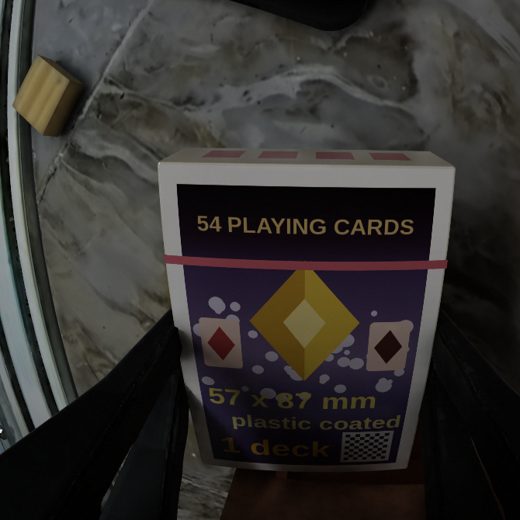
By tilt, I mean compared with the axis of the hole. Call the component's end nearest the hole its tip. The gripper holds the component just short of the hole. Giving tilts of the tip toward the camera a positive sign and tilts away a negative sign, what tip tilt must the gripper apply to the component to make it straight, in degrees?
-5°

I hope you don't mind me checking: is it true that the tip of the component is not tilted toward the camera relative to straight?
No

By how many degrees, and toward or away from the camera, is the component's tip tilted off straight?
5 degrees, toward the camera.

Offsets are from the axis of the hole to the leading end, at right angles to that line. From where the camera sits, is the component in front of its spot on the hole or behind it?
in front

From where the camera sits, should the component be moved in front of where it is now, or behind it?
behind

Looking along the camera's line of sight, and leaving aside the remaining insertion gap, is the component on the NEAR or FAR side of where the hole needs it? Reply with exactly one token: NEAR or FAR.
NEAR

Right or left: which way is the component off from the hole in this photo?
It's off to the left.

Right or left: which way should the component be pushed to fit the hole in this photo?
It should be pushed to the right.

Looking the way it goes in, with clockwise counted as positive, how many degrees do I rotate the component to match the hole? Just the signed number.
+6

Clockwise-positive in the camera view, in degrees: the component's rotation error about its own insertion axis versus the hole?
-6°
